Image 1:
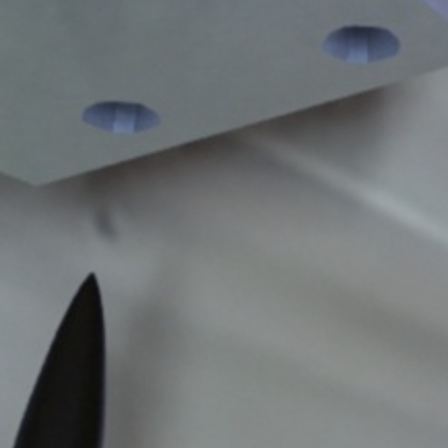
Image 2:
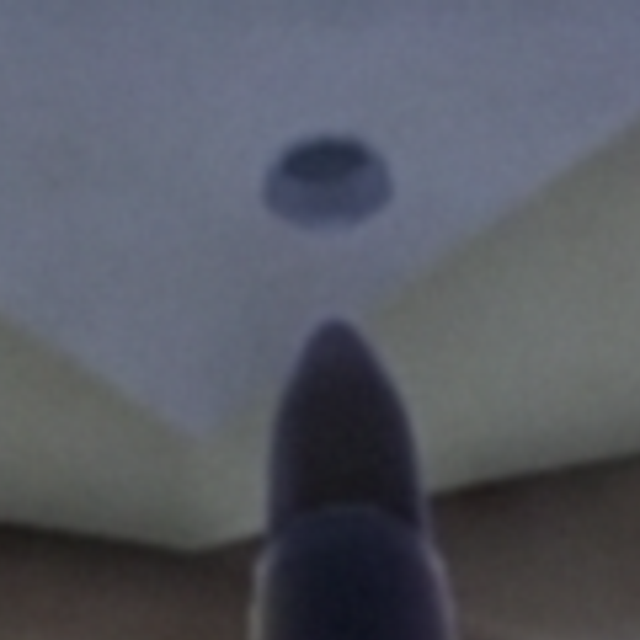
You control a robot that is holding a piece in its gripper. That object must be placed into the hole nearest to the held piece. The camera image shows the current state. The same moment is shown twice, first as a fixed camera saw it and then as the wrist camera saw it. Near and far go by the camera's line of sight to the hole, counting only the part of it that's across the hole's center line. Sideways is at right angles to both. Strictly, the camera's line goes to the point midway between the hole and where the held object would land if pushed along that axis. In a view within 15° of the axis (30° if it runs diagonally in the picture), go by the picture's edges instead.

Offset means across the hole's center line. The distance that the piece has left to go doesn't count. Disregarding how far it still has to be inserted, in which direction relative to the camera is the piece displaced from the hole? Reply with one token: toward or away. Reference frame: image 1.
away

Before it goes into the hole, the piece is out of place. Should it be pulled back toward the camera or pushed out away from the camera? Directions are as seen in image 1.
Pulled back

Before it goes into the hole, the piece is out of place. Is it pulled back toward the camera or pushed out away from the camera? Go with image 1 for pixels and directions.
Pushed out

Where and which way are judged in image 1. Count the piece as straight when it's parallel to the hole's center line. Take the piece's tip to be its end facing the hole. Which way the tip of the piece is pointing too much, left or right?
It points too much to the right.

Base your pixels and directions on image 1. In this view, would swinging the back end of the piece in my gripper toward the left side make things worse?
Yes

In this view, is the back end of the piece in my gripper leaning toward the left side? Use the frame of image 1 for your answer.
Yes
